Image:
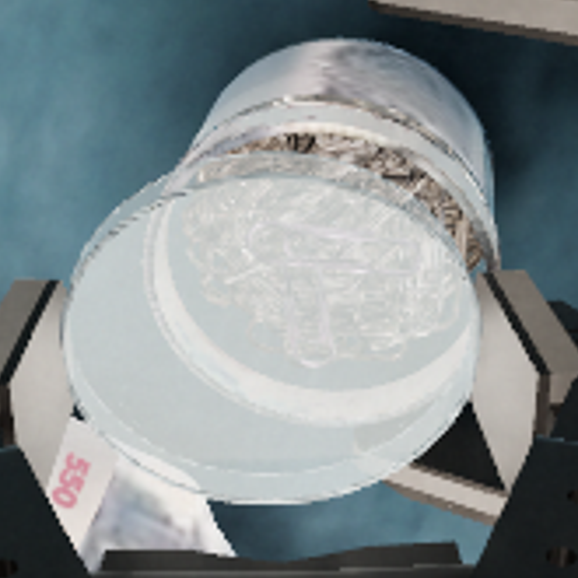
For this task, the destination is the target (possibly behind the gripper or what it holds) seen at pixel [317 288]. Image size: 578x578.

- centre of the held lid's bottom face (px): (270,331)
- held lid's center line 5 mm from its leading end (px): (271,352)
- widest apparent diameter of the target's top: 359 px
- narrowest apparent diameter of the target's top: 302 px
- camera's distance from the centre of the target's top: 16.7 cm
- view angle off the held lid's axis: 38 degrees
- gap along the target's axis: 11.8 mm
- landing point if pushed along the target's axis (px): (283,289)
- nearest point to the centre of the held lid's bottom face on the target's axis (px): (307,330)
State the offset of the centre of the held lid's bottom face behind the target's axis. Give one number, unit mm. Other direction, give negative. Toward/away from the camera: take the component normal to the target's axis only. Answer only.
+1.9
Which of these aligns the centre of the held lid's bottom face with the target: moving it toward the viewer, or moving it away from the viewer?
toward
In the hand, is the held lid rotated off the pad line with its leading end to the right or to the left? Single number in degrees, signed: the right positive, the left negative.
0
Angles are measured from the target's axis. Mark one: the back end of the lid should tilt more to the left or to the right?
left
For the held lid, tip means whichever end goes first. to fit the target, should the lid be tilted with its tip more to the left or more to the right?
right
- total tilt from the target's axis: 11 degrees
